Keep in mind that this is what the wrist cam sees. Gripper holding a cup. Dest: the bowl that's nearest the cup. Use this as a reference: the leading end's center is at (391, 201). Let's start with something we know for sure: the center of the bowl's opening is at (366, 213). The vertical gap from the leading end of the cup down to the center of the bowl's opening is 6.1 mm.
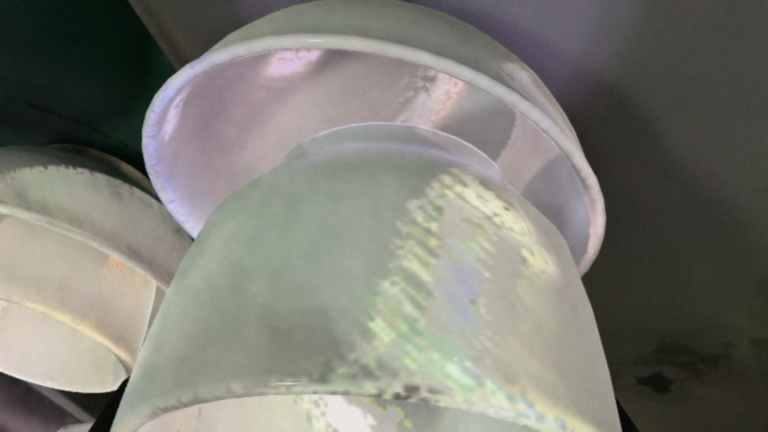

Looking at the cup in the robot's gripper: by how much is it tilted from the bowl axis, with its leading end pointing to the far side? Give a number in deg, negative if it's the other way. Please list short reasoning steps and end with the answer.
If it were straight, the cup would be seen about 55° from end-on
It's seen about 54° from end-on
Its rear end leans 55 - 54 = 1° to the near side, so its leading end points to the far side
Answer: 1

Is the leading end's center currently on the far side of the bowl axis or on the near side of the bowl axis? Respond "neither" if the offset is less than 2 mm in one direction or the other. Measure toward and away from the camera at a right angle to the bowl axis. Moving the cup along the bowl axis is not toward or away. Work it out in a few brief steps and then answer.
Leading end at (391, 201), bowl at (366, 213)
Gap along the axis ≈ 6.1 mm
Pushed straight in, it lands at (397, 173)
Its miss has a component of 46.3 px to the near side
Scale that way ≈ 3.15 px/mm
Offset = 46.3 / 3.15 = 14.7 mm
Answer: Near side

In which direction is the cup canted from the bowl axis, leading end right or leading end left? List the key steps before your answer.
Leading end at (391, 201)
30 mm back along its center line: (377, 360)
If it were straight, that would be at (353, 357)
The difference has a component of 24.1 px right
At about 6.56 px/mm, that's 24.1 / 6.56 = 3.7 mm
Its rear end leans asin(3.7 / 30) = 7° that way, so its leading end points left
Answer: Left

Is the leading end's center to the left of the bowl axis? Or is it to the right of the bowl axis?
Right
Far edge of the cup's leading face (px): (374, 263)
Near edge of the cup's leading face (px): (412, 122)
